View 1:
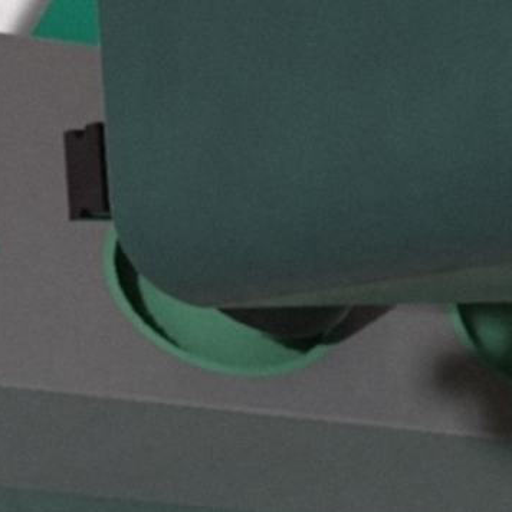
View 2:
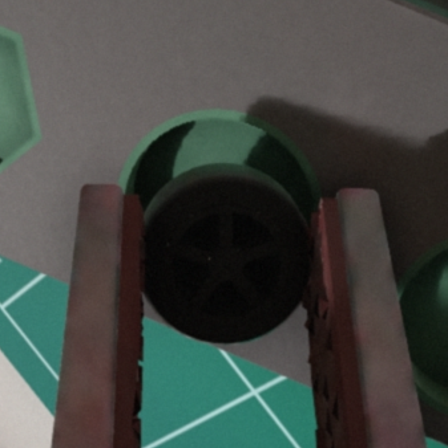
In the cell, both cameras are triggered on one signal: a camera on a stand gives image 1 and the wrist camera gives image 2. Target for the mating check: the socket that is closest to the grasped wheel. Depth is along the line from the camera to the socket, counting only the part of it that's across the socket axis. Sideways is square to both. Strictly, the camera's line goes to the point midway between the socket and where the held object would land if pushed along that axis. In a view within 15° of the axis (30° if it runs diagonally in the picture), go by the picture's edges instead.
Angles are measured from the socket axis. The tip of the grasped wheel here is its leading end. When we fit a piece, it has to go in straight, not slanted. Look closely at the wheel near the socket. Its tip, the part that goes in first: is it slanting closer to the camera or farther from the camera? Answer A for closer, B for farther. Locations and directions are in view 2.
B

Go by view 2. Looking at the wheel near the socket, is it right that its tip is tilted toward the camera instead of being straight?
No

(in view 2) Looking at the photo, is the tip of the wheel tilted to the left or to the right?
To the left.

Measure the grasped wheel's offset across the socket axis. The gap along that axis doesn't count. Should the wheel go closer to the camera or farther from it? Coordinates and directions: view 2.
Closer

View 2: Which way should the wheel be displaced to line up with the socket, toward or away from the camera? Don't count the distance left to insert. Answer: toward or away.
toward

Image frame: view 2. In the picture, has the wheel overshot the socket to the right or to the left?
It has overshot to the right.

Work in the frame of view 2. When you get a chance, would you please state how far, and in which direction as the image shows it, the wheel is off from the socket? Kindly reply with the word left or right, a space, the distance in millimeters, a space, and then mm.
right 2 mm

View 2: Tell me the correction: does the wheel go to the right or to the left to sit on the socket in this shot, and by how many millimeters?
To the left, 2 millimeters
